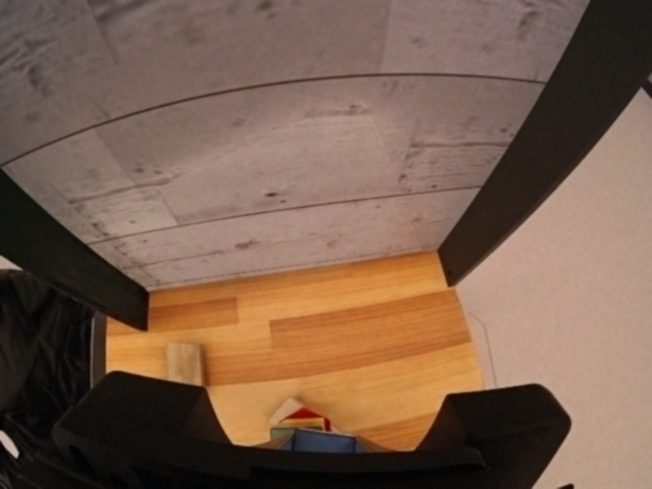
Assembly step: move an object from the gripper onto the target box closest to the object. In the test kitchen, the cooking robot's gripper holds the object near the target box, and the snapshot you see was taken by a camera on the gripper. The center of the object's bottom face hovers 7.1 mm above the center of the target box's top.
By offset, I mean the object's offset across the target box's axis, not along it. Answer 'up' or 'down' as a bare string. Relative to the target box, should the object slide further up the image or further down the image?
up
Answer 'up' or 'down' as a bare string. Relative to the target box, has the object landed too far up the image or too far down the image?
down
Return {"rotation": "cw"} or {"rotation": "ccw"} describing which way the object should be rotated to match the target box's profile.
{"rotation": "ccw"}
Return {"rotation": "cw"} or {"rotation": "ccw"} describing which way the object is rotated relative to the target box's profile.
{"rotation": "cw"}
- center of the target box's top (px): (297, 451)
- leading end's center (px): (321, 458)
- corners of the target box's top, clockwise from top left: (269, 427), (322, 426), (325, 474), (272, 475)
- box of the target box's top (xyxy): [269, 426, 325, 475]
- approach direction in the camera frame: [-0.01, 0.42, 0.91]
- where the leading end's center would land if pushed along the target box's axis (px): (321, 455)
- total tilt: 6 degrees
